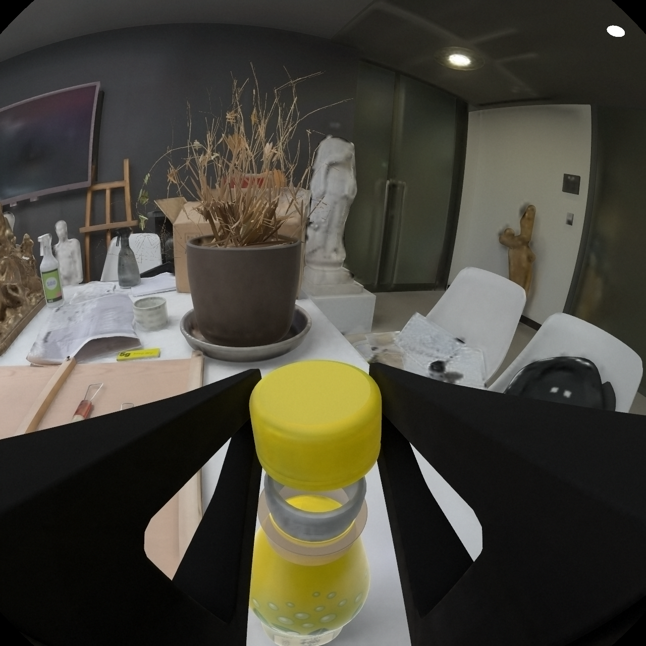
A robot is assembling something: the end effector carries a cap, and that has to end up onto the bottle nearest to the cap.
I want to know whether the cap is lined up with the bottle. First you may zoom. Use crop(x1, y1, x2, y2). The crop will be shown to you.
crop(190, 320, 440, 570)
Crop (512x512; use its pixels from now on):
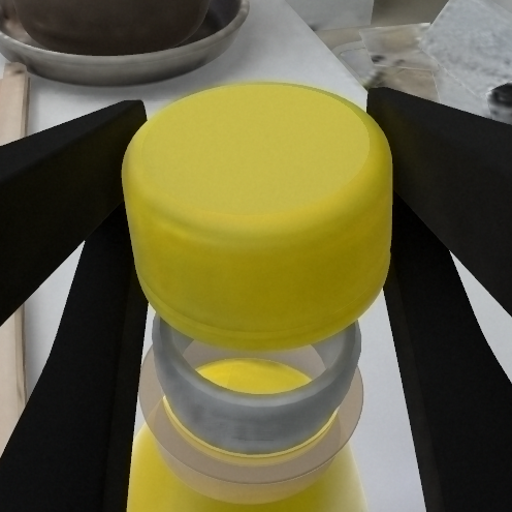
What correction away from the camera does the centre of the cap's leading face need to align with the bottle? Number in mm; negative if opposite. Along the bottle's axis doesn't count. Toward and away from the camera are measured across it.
-5.0
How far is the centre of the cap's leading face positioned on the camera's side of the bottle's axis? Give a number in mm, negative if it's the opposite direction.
-5.0
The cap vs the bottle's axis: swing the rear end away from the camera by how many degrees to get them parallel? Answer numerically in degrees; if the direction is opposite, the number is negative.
-1
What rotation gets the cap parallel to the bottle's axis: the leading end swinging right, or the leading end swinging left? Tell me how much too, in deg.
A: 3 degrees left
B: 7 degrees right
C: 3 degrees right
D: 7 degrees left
D
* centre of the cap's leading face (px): (263, 256)
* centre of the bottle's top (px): (258, 322)
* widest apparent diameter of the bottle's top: 203 px
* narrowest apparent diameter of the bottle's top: 155 px
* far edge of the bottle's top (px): (265, 251)
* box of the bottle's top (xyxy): [156, 251, 358, 408]
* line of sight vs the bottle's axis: 37 degrees
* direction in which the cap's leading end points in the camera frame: [0.04, 0.93, 0.37]
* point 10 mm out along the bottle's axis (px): (263, 272)
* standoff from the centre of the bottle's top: 7.3 mm
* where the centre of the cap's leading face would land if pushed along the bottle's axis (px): (259, 293)
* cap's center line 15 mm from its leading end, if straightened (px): (272, 164)
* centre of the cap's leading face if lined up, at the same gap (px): (262, 287)
